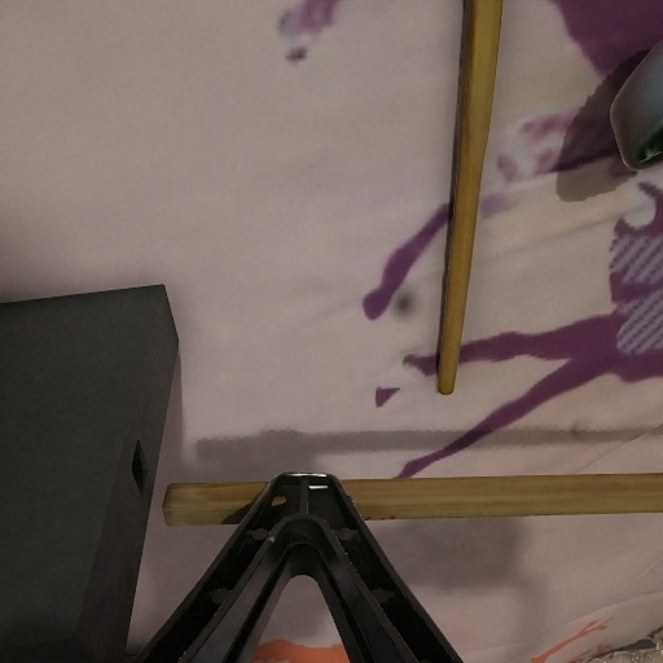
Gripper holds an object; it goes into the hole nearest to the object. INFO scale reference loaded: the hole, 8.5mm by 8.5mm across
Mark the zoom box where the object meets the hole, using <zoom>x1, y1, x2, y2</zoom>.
<zoom>80, 410, 290, 620</zoom>
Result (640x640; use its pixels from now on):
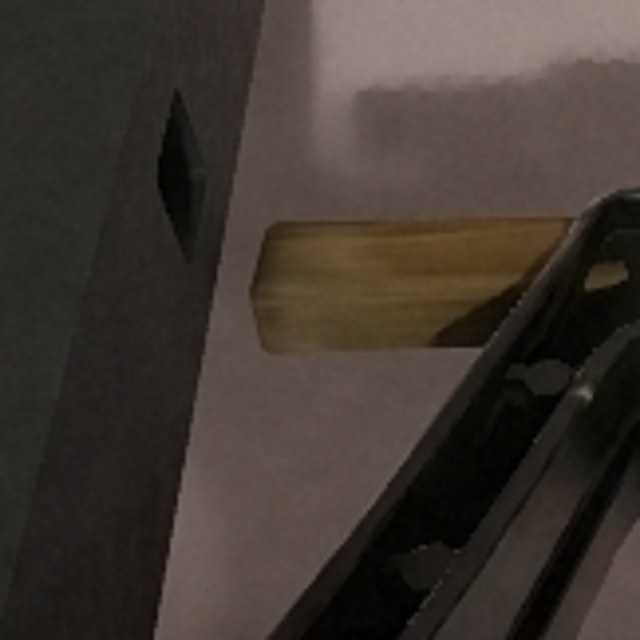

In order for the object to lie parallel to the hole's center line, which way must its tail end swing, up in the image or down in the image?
Up

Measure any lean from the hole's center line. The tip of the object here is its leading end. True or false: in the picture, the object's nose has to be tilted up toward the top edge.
False

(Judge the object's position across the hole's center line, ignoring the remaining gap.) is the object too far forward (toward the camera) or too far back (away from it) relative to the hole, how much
too far back, 8.9 mm

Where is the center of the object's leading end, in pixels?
[261, 287]

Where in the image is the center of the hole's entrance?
[182, 175]

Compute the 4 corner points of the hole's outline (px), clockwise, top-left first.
[176, 81], [208, 173], [189, 272], [154, 178]

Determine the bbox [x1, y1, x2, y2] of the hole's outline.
[154, 81, 208, 272]

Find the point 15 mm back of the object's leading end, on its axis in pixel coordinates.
[483, 282]

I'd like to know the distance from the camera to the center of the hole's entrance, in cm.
11.6 cm

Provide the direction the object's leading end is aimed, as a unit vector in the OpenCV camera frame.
[-1.00, 0.00, -0.06]

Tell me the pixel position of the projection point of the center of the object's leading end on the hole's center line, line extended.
[217, 170]

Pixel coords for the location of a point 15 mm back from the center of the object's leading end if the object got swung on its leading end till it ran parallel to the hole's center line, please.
[481, 254]

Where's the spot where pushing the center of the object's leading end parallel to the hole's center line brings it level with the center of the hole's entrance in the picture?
[228, 292]

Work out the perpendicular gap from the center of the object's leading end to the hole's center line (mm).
11.9 mm
